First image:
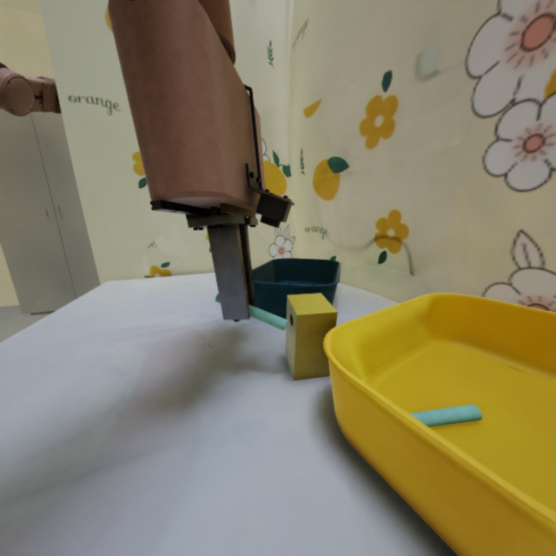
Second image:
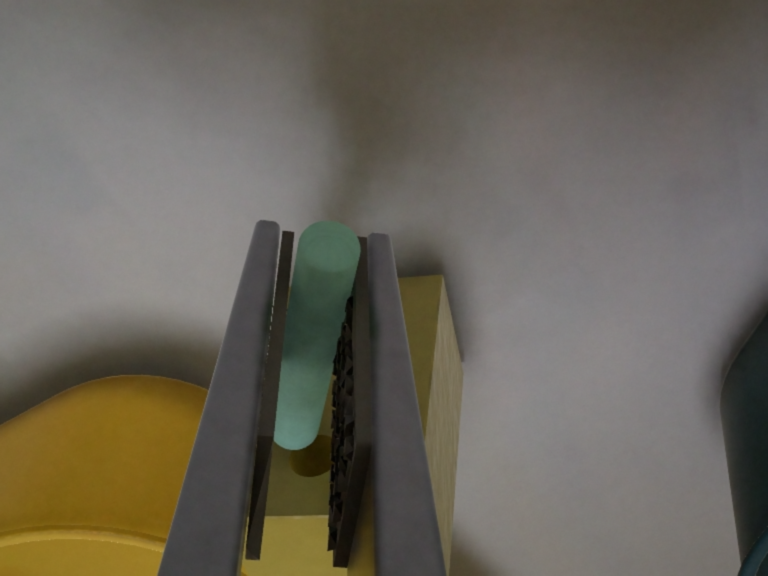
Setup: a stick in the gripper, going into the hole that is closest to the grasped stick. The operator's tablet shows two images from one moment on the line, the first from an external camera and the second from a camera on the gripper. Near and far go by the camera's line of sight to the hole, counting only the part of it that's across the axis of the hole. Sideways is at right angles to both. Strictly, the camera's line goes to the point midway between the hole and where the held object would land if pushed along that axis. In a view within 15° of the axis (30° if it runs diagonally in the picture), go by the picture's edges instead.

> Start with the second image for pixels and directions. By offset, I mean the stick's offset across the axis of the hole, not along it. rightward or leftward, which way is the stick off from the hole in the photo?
leftward
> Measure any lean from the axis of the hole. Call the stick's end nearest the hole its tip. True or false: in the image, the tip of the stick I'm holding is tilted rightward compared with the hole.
False
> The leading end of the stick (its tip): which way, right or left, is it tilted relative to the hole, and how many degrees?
Left, 12°
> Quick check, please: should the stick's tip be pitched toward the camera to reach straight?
Yes
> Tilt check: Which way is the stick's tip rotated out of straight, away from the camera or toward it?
The tip is rotated 26° away from the camera.
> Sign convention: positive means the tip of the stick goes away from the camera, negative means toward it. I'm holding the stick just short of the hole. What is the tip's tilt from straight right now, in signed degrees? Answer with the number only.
26
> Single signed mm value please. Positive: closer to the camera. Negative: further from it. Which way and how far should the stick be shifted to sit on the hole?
4.7
